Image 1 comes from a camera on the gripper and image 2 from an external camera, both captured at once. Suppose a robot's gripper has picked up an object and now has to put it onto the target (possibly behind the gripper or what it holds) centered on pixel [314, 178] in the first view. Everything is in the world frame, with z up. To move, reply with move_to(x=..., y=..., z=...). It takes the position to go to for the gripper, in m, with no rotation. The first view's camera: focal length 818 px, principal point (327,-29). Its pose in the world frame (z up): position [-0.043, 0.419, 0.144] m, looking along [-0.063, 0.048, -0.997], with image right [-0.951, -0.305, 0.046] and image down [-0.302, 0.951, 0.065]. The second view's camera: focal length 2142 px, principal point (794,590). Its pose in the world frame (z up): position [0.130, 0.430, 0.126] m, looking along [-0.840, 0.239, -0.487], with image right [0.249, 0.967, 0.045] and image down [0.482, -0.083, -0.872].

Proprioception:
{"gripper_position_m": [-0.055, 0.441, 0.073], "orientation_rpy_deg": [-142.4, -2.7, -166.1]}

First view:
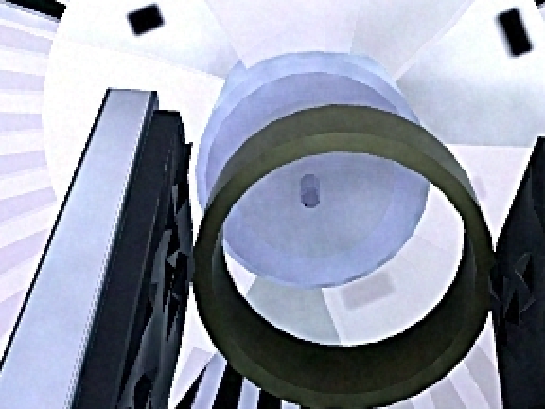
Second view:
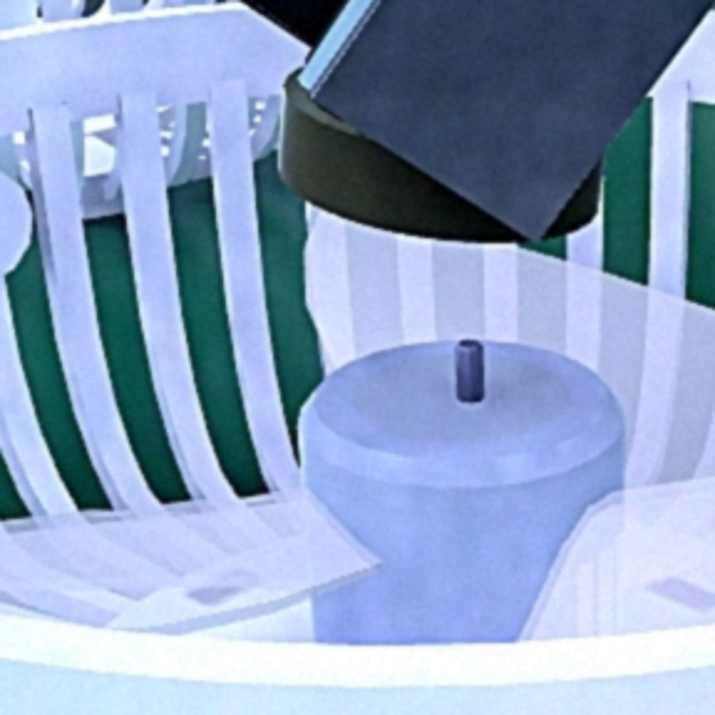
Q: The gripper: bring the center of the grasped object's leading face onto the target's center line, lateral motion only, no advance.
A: move_to(x=-0.053, y=0.442, z=0.073)
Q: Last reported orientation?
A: [-142.4, -2.7, -166.1]
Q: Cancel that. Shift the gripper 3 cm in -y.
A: move_to(x=-0.055, y=0.411, z=0.073)
